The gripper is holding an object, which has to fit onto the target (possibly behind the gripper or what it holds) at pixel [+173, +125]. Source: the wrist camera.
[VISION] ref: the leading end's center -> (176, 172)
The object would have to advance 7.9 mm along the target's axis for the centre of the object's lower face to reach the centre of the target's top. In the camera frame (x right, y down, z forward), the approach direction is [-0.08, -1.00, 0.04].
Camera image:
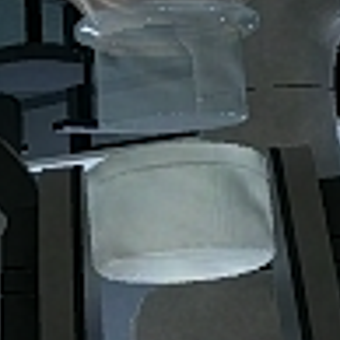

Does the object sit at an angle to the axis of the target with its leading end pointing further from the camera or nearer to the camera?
Further

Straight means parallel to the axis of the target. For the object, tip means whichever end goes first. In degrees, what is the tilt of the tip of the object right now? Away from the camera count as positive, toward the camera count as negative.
+13.6°

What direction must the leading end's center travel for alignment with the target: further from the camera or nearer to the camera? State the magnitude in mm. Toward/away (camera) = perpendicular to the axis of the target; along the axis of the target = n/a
Unclear from this view: somewhere between 3.0 mm nearer and 18.0 mm further. I'd look again from closer, or from another side.

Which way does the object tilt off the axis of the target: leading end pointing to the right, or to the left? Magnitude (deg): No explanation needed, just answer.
0.0°

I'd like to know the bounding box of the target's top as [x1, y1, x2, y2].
[98, 114, 247, 134]

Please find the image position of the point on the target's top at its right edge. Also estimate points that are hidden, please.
(248, 119)

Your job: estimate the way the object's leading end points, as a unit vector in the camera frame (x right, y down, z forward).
[-0.10, -0.96, 0.27]

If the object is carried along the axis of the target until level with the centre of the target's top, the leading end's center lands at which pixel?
(172, 125)
